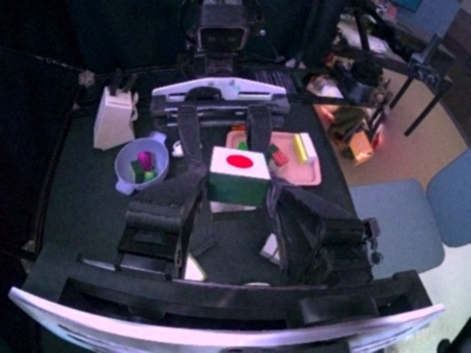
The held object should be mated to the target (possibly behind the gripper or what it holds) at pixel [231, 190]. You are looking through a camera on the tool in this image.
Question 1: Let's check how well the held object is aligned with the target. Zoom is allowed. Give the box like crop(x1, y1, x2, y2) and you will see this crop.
crop(160, 130, 300, 270)
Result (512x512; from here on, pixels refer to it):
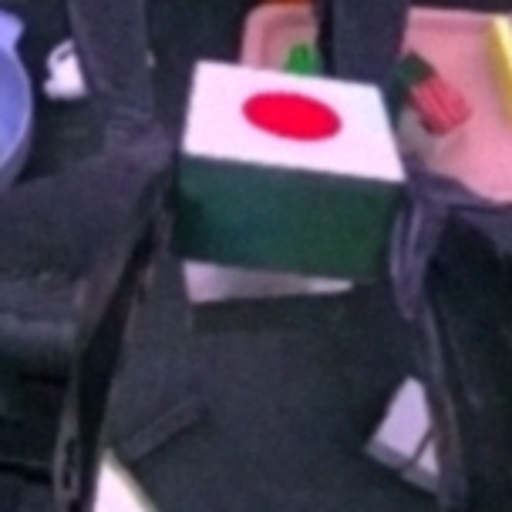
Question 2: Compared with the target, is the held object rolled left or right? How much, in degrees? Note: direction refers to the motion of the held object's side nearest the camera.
left, 9 degrees
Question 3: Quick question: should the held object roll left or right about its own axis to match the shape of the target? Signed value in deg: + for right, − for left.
9
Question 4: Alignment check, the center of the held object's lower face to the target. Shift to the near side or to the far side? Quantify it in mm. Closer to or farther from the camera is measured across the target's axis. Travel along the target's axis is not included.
far side, 11.8 mm
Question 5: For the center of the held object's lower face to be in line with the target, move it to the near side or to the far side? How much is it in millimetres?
far side, 11.8 mm
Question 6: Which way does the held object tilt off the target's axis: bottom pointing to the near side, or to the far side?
near side
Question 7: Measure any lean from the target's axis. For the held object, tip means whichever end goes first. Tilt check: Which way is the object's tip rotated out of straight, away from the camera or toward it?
The tip is rotated 30° toward the camera.
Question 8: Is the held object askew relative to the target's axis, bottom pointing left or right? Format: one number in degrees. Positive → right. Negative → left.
-1
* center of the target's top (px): x=262, y=220
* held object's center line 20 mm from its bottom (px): x=290, y=123
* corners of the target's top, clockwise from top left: x=174, y=153, x=331, y=144, x=356, y=292, x=185, y=305
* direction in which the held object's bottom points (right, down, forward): [-0.16, 0.85, 0.50]
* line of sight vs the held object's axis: 57 degrees
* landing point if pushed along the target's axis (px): x=262, y=268
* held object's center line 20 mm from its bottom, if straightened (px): x=282, y=162
